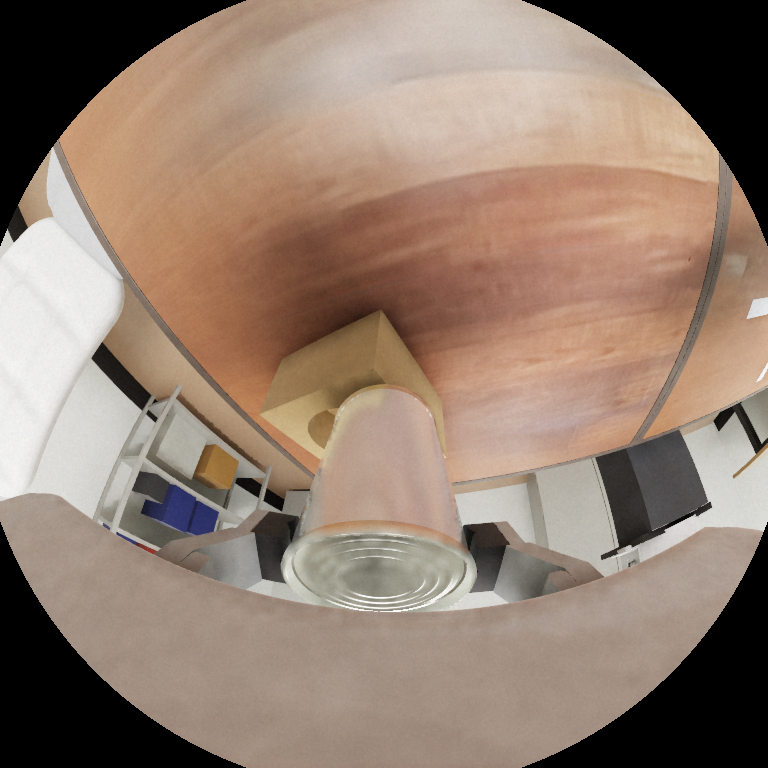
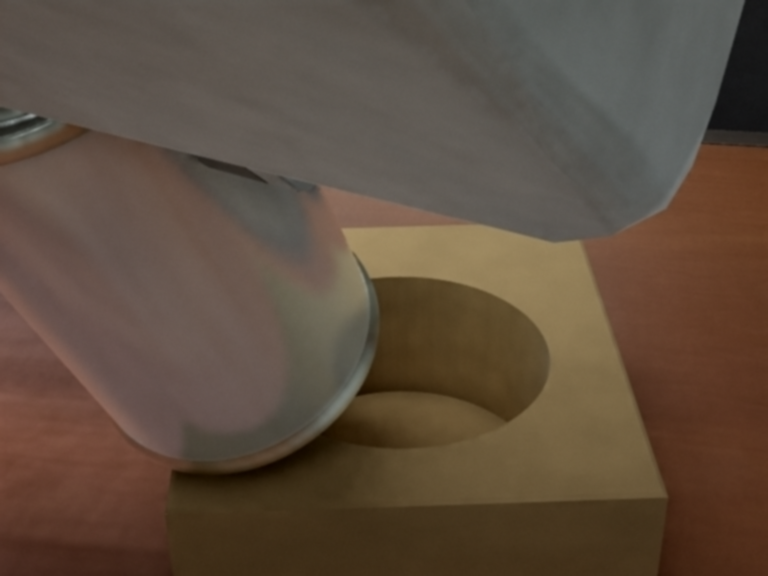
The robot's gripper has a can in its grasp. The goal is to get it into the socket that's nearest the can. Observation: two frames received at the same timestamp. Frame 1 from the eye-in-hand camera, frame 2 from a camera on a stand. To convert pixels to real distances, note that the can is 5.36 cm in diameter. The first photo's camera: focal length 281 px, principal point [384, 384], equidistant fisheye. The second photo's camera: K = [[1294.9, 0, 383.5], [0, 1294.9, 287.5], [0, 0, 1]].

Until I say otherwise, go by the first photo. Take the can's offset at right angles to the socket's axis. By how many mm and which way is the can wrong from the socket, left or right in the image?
17.3 mm right
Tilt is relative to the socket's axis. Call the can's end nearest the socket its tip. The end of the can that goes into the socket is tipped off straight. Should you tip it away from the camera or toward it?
toward
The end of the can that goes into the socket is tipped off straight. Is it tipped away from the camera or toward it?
away
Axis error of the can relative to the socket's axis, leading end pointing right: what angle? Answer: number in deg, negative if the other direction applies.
1
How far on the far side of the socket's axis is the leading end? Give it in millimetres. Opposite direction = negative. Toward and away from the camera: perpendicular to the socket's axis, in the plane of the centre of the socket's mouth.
-27.7
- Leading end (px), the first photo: [384, 432]
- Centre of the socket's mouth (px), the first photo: [353, 436]
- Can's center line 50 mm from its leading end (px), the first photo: [382, 498]
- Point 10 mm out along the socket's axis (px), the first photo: [351, 450]
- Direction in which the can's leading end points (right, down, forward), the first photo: [0.02, -0.34, 0.94]
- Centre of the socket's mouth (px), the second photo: [401, 354]
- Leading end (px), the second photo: [239, 343]
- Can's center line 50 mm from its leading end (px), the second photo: [129, 175]
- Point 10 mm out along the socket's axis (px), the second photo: [401, 311]
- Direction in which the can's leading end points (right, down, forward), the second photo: [0.25, 0.55, 0.80]
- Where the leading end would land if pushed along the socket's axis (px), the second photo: [243, 396]
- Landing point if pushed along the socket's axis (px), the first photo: [386, 413]
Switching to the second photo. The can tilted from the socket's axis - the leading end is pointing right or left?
Right
